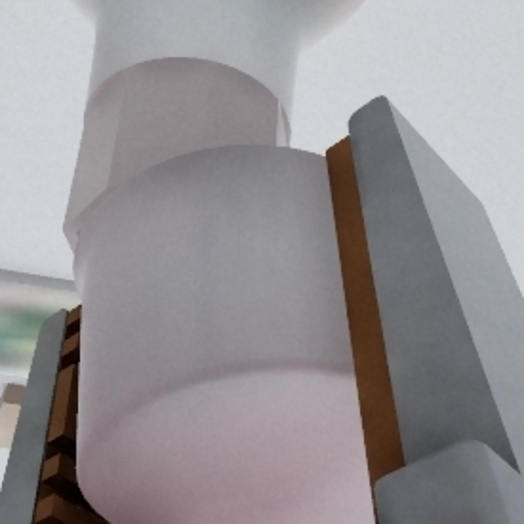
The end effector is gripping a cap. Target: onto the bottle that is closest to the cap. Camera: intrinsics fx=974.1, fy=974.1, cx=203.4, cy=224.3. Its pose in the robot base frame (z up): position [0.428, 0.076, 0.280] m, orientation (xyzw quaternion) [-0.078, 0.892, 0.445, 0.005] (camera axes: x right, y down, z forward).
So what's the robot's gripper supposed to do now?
Swing the cap's rear end 7° left and 8° away from the camera, pivoting on its leading end. Shift the cap 6.8 mm left and 9.9 mm away from the camera. Then push it straight on.
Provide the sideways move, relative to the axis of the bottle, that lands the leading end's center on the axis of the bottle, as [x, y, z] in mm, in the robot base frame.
[6.0, 10.4, 0.0]
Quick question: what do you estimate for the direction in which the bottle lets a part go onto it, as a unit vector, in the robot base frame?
[0.00, 0.00, -1.00]
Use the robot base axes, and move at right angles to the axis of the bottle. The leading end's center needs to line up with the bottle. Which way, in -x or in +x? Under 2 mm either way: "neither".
+x
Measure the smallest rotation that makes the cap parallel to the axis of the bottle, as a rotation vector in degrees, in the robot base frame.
[-8, 7, 0]
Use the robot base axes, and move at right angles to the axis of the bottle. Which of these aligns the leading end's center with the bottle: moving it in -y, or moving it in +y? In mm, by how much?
10.4 mm +y
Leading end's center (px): (238, 269)
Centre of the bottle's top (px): (173, 251)
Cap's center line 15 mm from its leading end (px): (253, 400)
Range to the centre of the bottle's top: 10.6 cm
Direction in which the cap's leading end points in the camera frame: [-0.06, -0.71, 0.70]
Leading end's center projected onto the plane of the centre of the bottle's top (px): (243, 201)
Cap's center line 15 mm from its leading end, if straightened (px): (229, 412)
